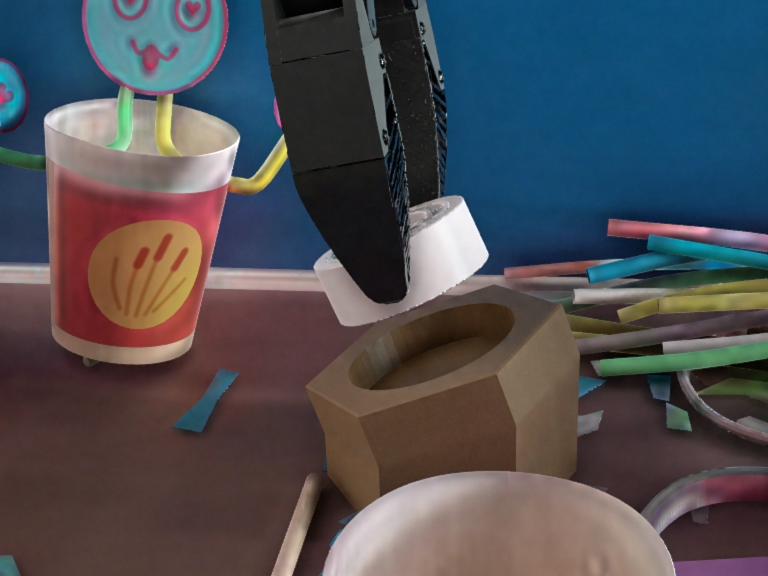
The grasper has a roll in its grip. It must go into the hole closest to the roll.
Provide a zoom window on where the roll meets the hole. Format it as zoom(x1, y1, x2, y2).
zoom(230, 150, 560, 480)
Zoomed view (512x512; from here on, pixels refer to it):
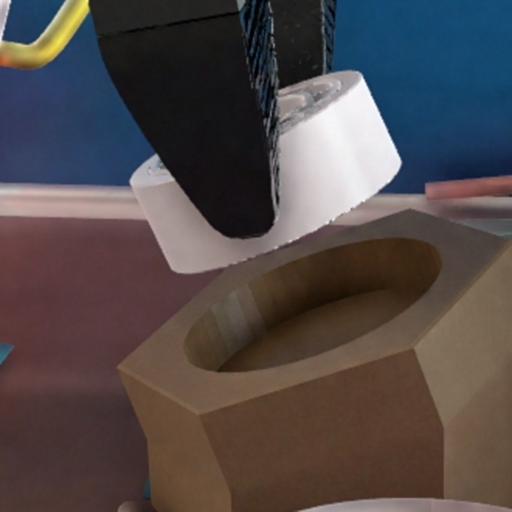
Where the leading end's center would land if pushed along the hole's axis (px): (320, 304)
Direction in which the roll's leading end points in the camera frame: [0.42, 0.89, 0.20]
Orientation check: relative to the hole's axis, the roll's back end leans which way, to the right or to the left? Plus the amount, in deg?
3.9° left
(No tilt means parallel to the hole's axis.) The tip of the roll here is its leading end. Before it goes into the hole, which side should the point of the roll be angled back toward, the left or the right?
It should be angled back toward the left.
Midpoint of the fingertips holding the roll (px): (279, 210)
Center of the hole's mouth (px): (311, 302)
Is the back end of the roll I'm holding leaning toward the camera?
No.
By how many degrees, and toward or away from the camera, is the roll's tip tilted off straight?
6.3 degrees, toward the camera.
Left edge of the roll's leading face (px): (171, 268)
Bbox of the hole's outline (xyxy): [182, 237, 442, 372]
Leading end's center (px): (285, 214)
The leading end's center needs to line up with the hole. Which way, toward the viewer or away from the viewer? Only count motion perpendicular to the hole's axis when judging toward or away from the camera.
Away
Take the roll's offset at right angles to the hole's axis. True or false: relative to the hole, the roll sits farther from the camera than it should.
False
